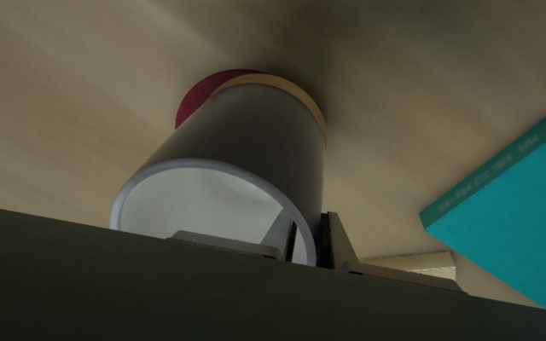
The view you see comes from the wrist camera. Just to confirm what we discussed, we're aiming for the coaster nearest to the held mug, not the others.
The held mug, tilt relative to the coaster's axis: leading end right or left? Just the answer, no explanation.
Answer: Right
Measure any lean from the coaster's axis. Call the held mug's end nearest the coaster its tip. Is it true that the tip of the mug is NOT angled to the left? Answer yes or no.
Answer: yes
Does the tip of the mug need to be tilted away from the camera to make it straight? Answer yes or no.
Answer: no
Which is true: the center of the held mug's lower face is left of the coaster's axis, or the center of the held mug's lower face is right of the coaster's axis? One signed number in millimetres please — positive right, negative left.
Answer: +8.5
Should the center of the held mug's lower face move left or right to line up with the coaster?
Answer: Left
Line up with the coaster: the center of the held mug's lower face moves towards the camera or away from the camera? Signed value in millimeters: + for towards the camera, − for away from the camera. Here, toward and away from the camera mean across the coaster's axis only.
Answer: -9.1
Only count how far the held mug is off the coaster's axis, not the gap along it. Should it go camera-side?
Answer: No.
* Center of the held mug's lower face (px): [262, 137]
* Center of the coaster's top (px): [246, 141]
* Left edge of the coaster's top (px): [174, 121]
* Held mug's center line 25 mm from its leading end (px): [253, 156]
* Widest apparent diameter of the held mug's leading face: 130 px
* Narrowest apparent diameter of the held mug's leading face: 115 px
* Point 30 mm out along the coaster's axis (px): [238, 168]
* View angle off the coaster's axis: 32°
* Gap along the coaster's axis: 5.8 mm
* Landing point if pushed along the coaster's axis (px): [263, 132]
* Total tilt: 6°
